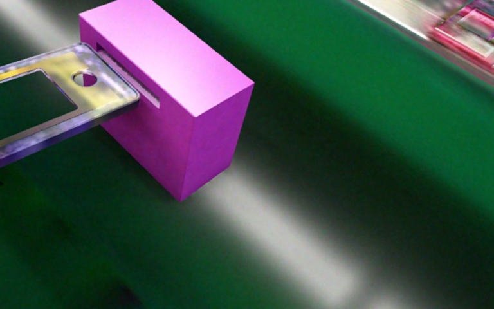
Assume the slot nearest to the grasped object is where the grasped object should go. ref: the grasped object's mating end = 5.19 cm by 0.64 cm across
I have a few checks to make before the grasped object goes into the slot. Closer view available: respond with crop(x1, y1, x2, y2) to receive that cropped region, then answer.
crop(0, 0, 220, 220)
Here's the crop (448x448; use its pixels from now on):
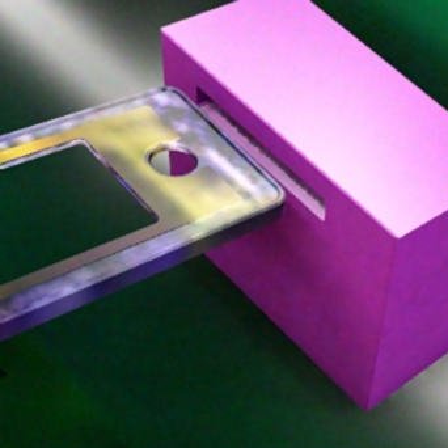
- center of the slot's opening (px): [258, 152]
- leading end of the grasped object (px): [231, 146]
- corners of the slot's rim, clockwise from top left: [196, 84], [326, 201], [324, 222], [197, 107]
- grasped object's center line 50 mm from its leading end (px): [46, 215]
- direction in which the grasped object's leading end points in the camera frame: [0.68, -0.42, 0.60]
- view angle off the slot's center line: 62°
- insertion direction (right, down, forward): [0.67, -0.47, 0.57]
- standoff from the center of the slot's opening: 5.6 mm
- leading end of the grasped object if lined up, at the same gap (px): [241, 160]
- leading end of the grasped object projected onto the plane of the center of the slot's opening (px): [249, 138]
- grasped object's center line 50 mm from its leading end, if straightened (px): [51, 228]
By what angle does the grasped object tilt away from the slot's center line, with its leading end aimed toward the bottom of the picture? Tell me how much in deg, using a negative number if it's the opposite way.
3
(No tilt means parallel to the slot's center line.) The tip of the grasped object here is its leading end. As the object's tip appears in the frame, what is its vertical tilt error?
Tip tilted down
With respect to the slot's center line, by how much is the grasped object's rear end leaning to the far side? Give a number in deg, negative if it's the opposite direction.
-1
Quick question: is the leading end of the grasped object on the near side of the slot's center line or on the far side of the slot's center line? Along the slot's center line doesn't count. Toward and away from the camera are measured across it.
far side
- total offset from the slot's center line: 4.4 mm
